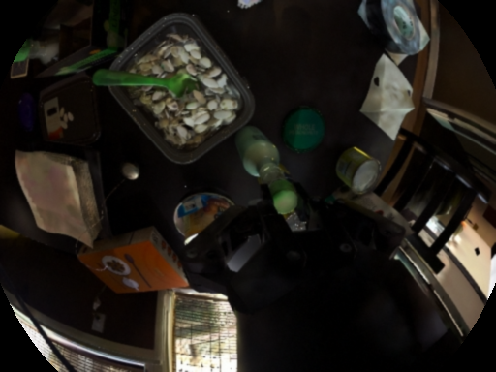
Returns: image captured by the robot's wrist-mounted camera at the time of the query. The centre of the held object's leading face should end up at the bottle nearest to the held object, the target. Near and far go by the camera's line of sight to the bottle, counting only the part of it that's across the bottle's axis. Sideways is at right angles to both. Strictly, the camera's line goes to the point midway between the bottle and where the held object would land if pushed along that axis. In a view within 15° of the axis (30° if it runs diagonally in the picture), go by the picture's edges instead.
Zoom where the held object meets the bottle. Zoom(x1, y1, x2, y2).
zoom(230, 140, 330, 240)
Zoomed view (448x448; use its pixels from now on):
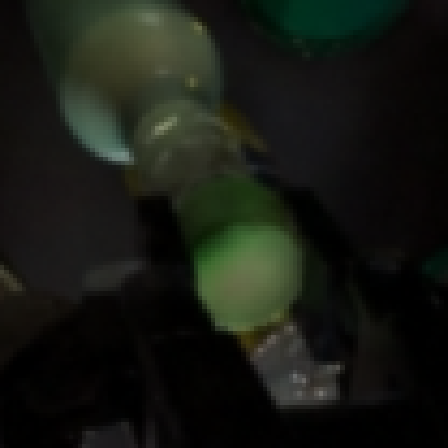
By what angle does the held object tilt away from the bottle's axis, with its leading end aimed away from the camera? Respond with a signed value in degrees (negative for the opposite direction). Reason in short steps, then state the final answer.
Leading end at [226, 232]
10 mm back along its center line: [236, 256]
If it were straight, that would be at [242, 260]
The difference has a component of 6.2 px closer to the camera
At about 3.86 px/mm, that's 6.2 / 3.86 = 1.6 mm
Its back end leans asin(1.6 / 10) = 9° that way, so its leading end points farther from the camera
=> +9
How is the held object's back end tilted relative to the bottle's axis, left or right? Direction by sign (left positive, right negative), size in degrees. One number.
+3
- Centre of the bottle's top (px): [215, 209]
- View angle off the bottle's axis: 37°
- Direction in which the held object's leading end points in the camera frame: [-0.04, -0.43, 0.90]
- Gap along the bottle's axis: 8.5 mm
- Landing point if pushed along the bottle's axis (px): [214, 211]
